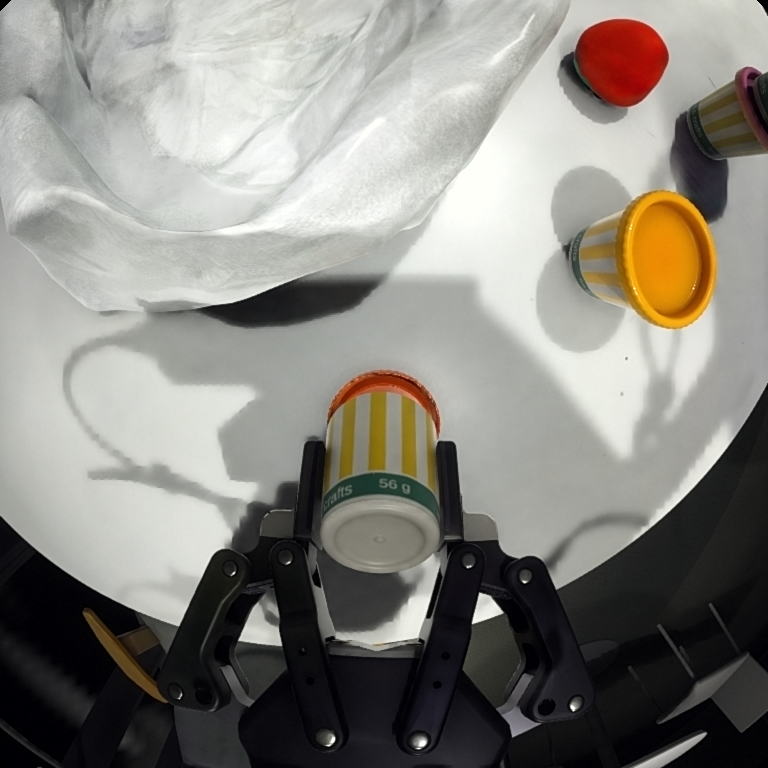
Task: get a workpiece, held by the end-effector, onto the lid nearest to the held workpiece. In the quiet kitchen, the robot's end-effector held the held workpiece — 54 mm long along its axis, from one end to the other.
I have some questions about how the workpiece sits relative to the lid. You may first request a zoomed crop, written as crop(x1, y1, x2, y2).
crop(240, 340, 500, 600)
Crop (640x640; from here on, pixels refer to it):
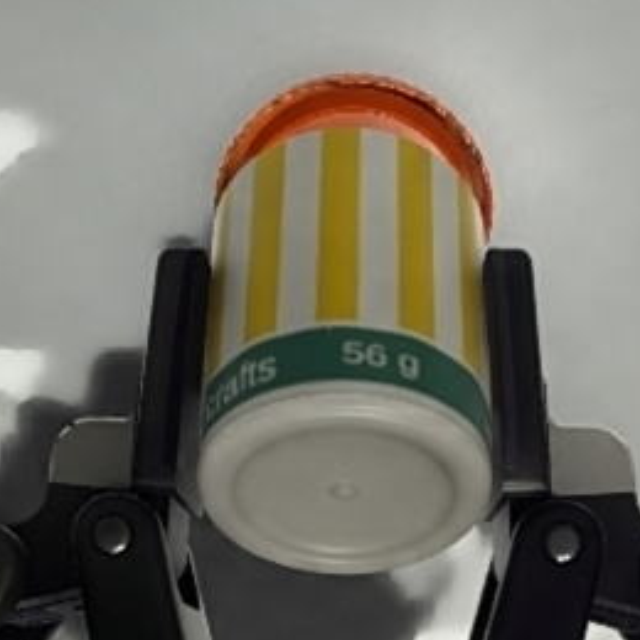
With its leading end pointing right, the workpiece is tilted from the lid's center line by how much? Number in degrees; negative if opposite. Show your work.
Leading end at (348, 244)
50 mm back along its center line: (344, 477)
If it were straight, that would be at (343, 410)
The difference has a component of 2.4 px right
At about 8.02 px/mm, that's 2.4 / 8.02 = 0.3 mm
Its back end leans asin(0.3 / 50) = 0° that way
Answer: 0
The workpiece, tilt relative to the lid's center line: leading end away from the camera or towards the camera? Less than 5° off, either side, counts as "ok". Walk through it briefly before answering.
If it were straight, the workpiece would be seen about 24° from end-on
It's seen about 38° from end-on
Its back end leans 38 - 24 = 14° away from the camera, so its leading end points towards the camera
Answer: towards
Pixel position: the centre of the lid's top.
(353, 217)
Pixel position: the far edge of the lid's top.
(351, 319)
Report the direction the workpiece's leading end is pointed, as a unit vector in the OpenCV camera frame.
[0.01, -0.48, 0.87]
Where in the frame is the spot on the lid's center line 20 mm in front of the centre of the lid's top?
(352, 264)
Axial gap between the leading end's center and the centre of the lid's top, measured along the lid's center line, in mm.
11.4 mm
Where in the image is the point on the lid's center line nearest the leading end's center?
(353, 243)
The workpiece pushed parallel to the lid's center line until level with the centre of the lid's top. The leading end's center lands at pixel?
(349, 218)
